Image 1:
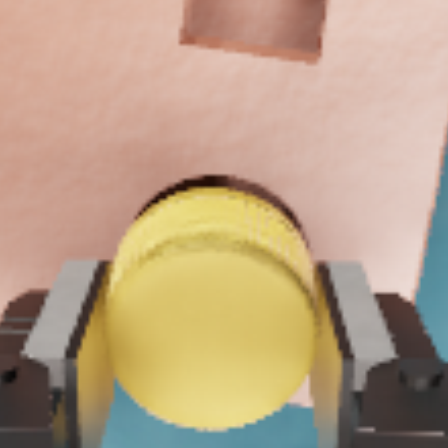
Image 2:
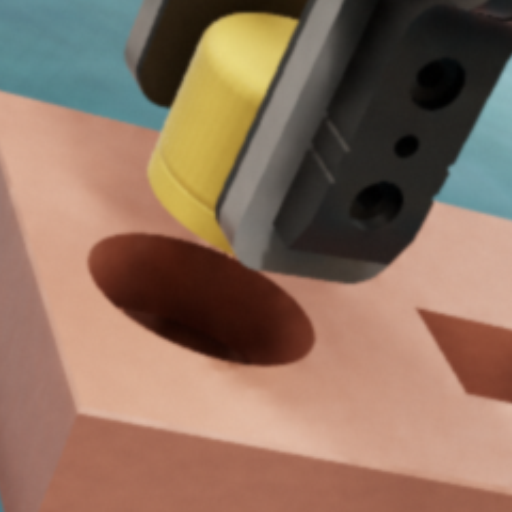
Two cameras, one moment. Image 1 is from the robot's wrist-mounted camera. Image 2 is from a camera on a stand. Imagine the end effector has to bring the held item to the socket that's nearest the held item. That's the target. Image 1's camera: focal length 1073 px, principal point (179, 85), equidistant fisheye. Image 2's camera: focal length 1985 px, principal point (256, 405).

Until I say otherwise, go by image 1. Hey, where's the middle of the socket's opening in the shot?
(217, 266)

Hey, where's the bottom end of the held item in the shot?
(212, 283)

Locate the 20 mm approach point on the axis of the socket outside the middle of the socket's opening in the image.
(207, 312)

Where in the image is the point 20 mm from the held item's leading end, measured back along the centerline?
(211, 339)

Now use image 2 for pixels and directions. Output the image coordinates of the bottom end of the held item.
(260, 207)

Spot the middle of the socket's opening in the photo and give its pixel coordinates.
(202, 297)

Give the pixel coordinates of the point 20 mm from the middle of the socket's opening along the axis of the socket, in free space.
(258, 164)

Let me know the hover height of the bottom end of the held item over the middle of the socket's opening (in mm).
14.4 mm

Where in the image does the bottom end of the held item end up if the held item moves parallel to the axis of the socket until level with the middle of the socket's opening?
(220, 301)

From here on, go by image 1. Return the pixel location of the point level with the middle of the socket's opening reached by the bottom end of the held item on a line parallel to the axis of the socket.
(219, 252)

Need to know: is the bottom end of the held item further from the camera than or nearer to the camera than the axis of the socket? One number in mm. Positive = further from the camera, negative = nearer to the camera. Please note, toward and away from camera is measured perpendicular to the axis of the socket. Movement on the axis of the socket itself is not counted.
-2.6

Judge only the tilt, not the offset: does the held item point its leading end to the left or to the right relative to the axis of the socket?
Left

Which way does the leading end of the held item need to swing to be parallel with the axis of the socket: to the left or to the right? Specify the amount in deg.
Right, 4°
